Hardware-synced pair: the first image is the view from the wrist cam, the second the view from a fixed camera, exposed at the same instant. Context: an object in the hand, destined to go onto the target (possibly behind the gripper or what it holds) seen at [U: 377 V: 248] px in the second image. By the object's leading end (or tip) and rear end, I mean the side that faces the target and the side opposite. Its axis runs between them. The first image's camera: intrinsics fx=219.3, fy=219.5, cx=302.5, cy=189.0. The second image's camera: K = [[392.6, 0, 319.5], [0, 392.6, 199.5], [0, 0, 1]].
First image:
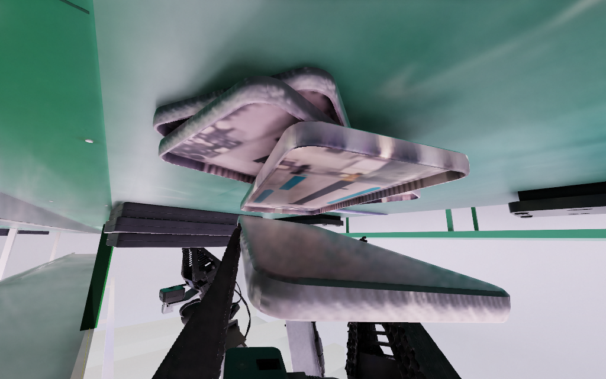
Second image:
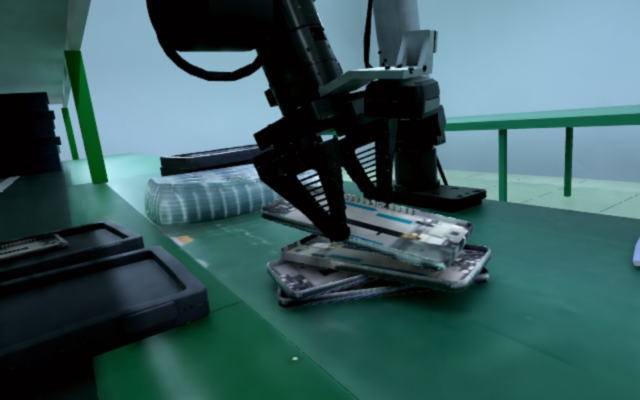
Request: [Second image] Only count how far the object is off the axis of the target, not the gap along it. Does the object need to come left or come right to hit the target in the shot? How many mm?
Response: Right, 12 mm
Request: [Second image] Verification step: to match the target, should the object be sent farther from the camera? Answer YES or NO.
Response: NO
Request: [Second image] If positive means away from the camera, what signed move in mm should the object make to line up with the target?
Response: -1 mm
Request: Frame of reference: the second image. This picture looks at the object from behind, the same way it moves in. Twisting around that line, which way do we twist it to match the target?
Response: Clockwise.
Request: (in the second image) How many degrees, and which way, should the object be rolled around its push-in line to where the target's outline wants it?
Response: 2.1° clockwise.
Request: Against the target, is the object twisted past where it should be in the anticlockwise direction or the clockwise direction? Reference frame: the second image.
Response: anticlockwise
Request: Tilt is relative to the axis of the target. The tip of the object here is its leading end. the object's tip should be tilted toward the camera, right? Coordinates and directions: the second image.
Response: yes
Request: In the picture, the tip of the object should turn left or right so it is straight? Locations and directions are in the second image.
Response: right
